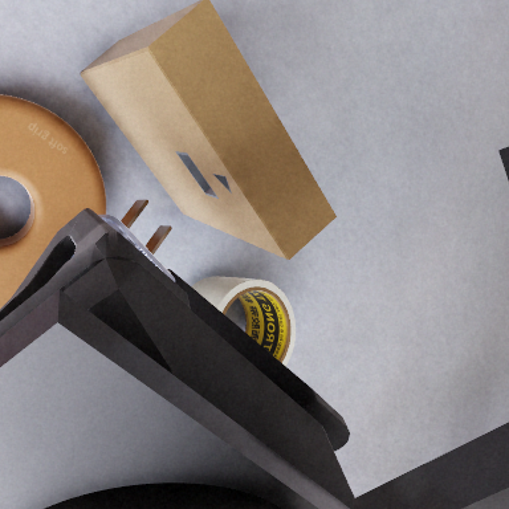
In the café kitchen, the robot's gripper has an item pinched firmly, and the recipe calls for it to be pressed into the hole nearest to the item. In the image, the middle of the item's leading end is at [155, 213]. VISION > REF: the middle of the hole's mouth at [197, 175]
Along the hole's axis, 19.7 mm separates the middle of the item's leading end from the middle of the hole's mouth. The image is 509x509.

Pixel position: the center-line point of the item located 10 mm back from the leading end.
[138, 236]

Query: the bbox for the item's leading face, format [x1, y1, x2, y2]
[136, 198, 173, 228]

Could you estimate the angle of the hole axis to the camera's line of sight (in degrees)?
75°

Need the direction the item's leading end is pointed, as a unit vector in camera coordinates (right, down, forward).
[0.56, -0.77, 0.32]

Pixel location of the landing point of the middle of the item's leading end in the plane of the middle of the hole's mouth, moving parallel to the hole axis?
[198, 175]

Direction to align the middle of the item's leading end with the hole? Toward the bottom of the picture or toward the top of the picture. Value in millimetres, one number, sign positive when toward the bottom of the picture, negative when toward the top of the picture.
-0.5

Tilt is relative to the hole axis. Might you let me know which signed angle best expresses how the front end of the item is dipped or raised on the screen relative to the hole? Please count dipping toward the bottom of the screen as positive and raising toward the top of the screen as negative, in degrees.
-11°

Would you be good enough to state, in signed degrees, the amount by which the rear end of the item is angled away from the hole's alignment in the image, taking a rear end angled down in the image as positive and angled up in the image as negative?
+11°

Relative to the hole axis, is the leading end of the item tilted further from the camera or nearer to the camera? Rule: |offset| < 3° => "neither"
further

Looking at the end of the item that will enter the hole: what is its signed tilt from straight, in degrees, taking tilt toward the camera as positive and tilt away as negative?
-15°
